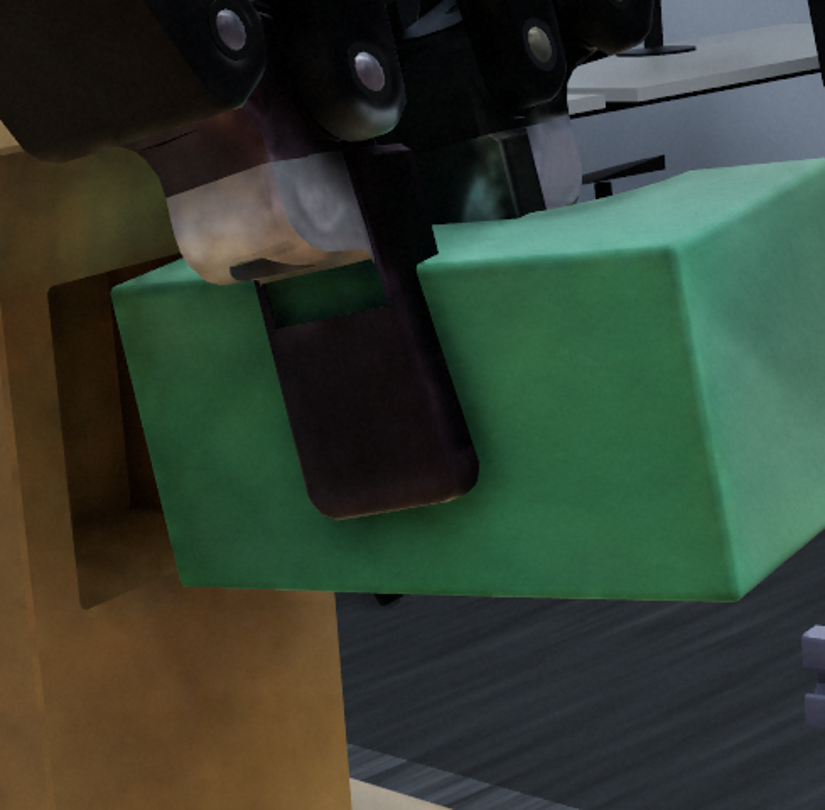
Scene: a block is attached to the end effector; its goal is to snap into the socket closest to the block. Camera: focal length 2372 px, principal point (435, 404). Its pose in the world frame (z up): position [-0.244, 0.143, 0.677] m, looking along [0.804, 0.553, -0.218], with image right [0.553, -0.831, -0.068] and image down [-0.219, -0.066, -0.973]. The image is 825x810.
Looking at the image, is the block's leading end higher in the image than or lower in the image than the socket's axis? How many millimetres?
3 mm higher

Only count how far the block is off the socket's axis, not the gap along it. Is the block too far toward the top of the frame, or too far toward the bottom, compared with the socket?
Too far toward the top

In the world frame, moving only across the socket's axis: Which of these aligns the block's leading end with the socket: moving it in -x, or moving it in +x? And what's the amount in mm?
5 mm -x

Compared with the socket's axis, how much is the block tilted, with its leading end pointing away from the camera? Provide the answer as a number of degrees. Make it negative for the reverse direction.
3

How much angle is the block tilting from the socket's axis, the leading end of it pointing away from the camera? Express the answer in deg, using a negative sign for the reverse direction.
3

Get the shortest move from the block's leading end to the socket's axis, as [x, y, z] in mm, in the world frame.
[-5.1, 0.0, -2.2]

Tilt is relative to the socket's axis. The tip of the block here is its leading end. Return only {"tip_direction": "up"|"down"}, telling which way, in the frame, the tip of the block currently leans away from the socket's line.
{"tip_direction": "down"}

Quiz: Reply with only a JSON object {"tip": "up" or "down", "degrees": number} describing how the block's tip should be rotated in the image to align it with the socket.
{"tip": "up", "degrees": 5}

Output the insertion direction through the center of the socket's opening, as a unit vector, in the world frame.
[0.00, 1.00, 0.00]

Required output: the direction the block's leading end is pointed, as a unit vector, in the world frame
[0.02, 1.00, -0.09]

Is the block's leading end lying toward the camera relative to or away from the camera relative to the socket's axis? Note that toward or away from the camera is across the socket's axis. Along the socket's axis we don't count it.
Away

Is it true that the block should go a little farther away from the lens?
No

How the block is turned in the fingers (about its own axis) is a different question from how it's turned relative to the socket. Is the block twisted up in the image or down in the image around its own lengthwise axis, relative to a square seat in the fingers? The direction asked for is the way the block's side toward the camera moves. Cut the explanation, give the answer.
Down

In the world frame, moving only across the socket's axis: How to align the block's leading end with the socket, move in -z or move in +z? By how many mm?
2 mm -z

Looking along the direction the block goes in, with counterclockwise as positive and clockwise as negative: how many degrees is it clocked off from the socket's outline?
6°
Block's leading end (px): (241, 391)
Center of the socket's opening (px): (173, 414)
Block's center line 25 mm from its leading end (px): (406, 386)
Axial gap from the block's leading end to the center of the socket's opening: 7 mm
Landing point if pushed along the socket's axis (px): (197, 388)
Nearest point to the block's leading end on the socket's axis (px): (216, 418)
